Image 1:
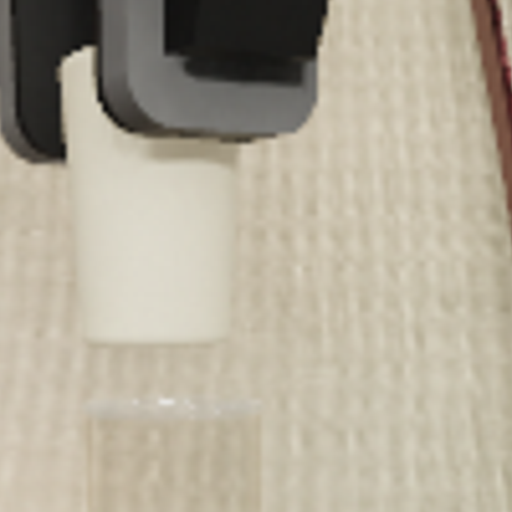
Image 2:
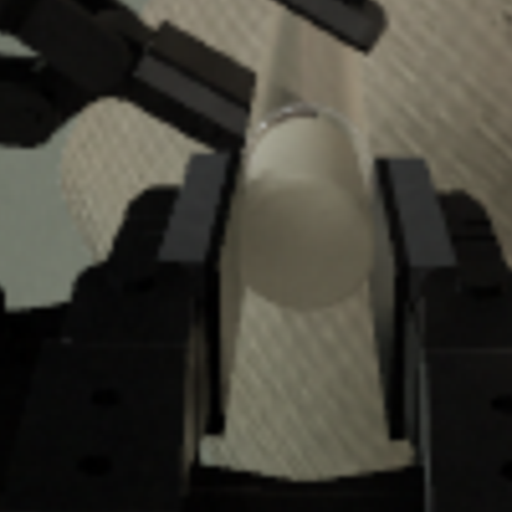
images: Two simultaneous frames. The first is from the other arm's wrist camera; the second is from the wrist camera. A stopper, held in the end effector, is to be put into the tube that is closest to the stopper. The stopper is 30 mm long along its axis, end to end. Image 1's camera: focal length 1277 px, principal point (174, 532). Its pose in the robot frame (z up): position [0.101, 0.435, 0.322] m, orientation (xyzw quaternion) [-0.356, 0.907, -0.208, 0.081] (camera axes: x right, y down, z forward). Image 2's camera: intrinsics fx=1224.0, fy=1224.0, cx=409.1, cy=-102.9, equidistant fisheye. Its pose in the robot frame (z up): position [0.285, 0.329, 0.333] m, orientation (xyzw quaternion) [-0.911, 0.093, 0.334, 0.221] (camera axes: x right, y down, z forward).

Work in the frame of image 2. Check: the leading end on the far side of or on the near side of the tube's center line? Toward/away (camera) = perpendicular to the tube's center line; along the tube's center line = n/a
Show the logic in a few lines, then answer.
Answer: Image 2: leading end at (305, 166), tube at (306, 164)
Image 1: leading end at (156, 346), tube at (172, 402)
Let g be the gap along the axis, d the offset away from image 2's camera, and s the offset to the right in image 2
s ≈ -0.2 mm
In image 2 it looks 0.3 mm out along the axis: 0.36 g + 0.93 d = 0.3
In image 1 it looks 6.1 mm out along the axis: 1.0 g + 0.03 d + 0.06 s = 6.1
Solving: g = 6.2 mm, d = -2.1 mm
=> Near side

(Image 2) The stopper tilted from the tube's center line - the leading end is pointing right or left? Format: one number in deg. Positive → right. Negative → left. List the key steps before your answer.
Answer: Leading end at (305, 166)
30 mm back along its center line: (303, 248)
If it were straight, that would be at (301, 248)
The difference has a component of 2.3 px right
At about 7.78 px/mm, that's 2.3 / 7.78 = 0.3 mm
Its tail end leans asin(0.3 / 30) = 1° that way, so its leading end points left
=> -1
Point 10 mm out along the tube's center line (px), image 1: (171, 310)
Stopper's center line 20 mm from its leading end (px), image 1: (152, 157)
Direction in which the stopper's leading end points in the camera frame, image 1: [0.02, 0.99, 0.16]
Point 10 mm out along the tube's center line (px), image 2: (305, 187)
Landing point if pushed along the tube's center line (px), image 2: (306, 152)
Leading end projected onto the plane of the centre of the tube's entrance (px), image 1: (157, 403)
